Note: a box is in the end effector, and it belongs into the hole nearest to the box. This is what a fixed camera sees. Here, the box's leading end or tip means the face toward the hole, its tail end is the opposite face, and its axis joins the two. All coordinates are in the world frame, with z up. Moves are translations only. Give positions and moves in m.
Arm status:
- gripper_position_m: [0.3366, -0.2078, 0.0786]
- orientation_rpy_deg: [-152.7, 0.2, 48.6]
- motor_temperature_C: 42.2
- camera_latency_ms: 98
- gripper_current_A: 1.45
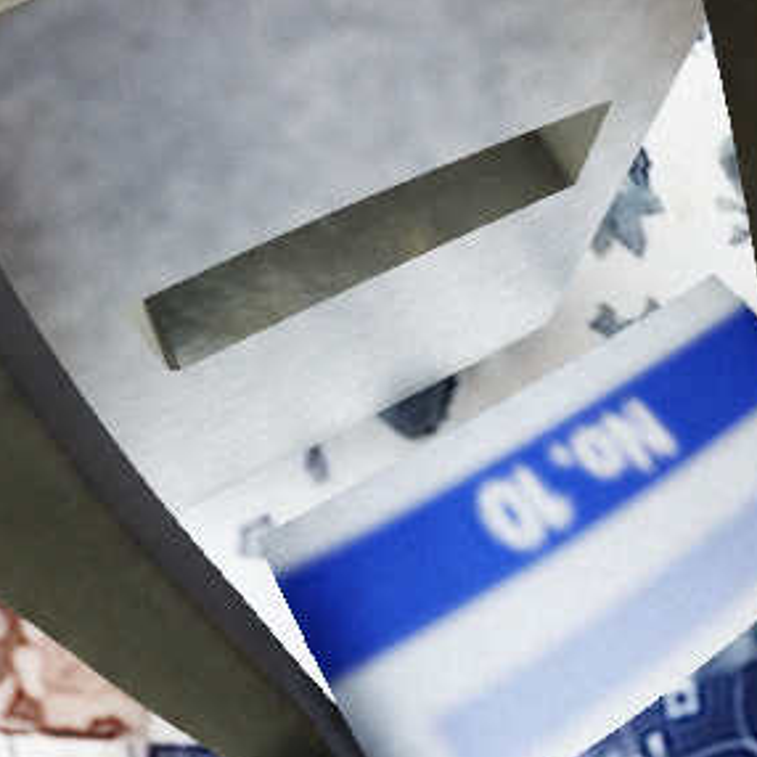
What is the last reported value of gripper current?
1.45 A
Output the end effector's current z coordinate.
0.0786
